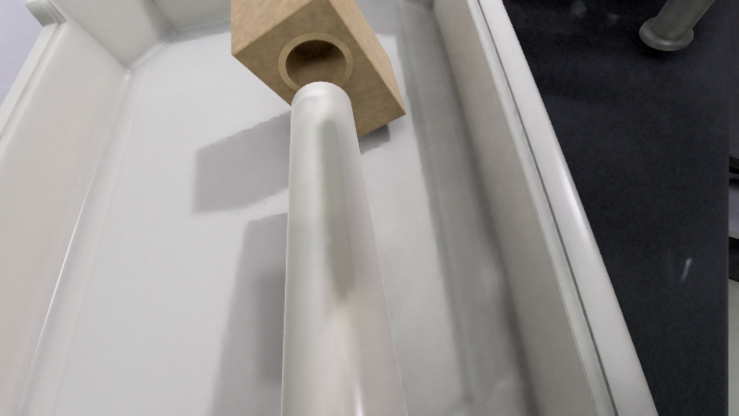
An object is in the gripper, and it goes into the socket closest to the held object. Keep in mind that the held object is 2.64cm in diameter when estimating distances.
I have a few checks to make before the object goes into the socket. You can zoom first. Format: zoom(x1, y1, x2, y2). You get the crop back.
zoom(150, 30, 510, 390)
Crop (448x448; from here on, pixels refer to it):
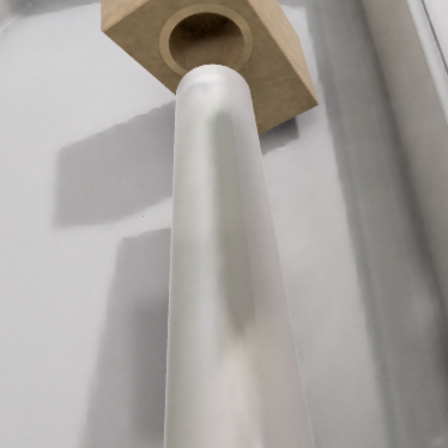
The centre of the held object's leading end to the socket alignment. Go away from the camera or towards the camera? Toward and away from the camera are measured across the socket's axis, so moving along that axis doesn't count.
Towards
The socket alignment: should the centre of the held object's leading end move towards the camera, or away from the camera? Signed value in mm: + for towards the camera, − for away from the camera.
7
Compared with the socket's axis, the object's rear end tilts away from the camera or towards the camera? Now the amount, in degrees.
15 degrees towards
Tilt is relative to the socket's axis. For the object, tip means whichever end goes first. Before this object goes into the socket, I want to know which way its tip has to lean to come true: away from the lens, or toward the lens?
Toward the lens
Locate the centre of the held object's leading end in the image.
(213, 98)
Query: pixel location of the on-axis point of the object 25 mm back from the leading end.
(217, 142)
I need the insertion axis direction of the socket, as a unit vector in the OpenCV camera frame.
[-0.18, -0.88, 0.44]
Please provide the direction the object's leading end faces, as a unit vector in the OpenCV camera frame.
[-0.13, -0.74, 0.66]
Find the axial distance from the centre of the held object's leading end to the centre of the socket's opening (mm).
19
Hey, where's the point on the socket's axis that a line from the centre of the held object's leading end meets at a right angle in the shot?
(213, 84)
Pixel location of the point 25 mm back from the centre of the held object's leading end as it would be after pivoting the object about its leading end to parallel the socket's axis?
(223, 155)
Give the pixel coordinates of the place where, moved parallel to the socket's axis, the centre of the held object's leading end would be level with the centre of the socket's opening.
(207, 61)
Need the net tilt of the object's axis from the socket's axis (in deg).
15
